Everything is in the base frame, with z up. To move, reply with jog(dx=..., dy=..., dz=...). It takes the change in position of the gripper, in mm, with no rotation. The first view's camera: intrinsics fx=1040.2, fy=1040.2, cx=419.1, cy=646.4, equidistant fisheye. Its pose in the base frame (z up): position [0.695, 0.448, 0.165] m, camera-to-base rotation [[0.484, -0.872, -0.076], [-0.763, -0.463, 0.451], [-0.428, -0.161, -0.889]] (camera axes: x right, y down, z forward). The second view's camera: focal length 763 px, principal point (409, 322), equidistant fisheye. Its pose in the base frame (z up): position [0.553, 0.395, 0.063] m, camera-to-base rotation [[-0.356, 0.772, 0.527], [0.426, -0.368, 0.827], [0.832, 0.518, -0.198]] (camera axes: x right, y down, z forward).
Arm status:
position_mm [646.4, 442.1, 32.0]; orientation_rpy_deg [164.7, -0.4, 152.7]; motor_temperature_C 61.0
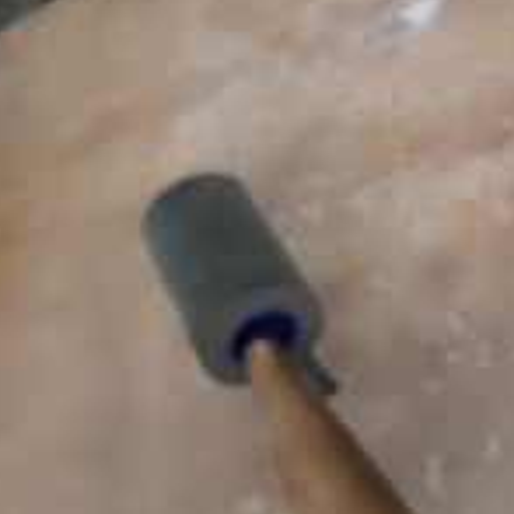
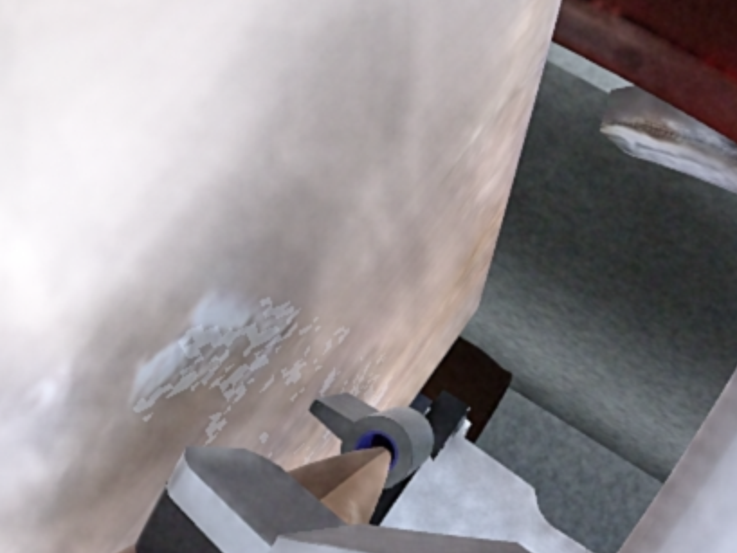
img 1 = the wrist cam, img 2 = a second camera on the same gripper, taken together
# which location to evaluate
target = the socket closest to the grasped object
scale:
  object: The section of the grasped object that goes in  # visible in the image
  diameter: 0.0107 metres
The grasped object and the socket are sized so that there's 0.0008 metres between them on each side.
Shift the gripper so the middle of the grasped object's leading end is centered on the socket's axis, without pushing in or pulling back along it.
jog(dx=0.8, dy=-0.4, dz=-2.6)
